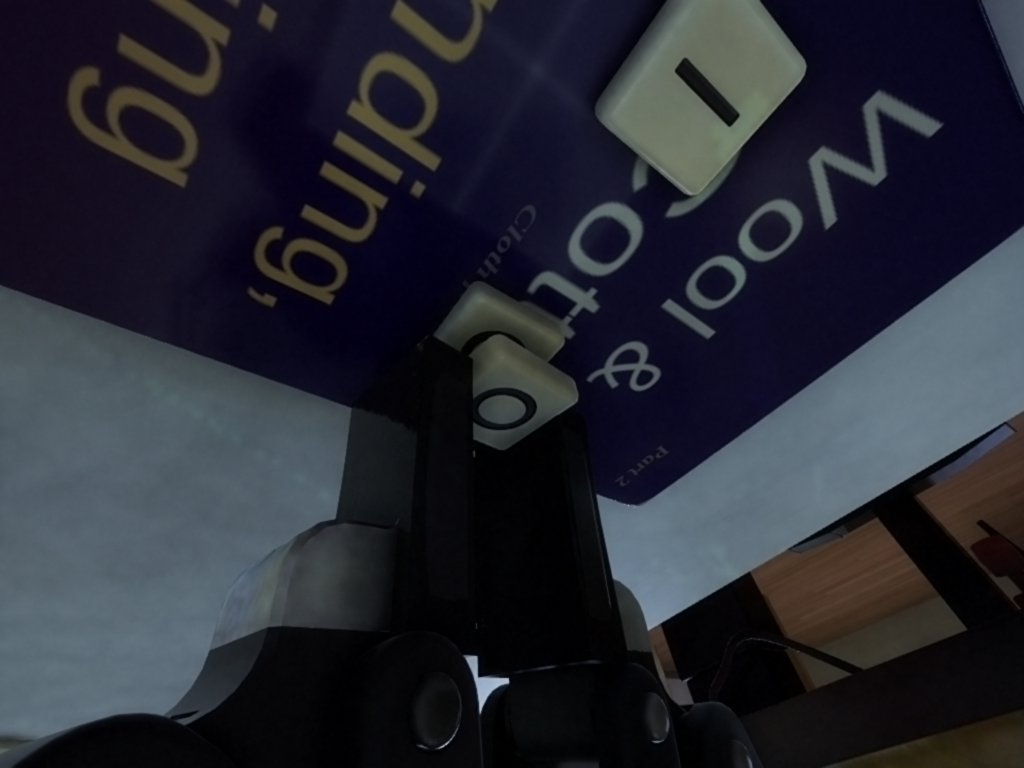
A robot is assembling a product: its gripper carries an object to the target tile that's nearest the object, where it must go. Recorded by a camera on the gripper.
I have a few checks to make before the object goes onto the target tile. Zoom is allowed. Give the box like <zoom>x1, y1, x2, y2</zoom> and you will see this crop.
<zoom>320, 200, 620, 500</zoom>
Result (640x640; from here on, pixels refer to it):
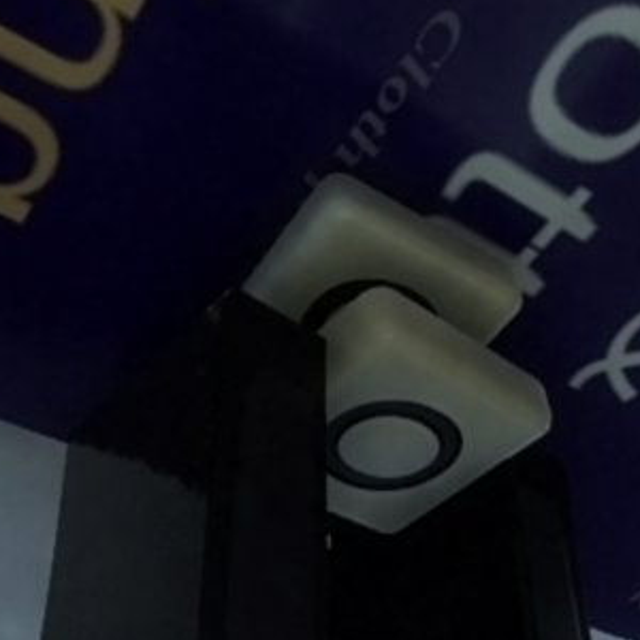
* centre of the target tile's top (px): [369, 336]
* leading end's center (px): [382, 403]
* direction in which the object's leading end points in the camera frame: [-0.13, -0.75, 0.64]
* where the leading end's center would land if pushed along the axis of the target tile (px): [374, 360]

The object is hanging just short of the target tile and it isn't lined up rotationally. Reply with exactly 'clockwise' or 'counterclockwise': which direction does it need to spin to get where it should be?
counterclockwise

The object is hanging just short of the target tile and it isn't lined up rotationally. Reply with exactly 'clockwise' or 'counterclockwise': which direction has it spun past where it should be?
clockwise

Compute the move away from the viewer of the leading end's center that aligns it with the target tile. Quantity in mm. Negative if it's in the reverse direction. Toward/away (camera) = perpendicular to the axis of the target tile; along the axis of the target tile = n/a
-3

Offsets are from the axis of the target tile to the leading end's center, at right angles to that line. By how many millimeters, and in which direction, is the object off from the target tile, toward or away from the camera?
3 mm away from the camera

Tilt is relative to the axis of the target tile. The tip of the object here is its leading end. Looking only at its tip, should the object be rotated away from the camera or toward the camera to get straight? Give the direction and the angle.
Away from the camera, 6°

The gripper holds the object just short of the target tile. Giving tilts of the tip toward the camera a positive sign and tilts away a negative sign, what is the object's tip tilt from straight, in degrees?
+6°
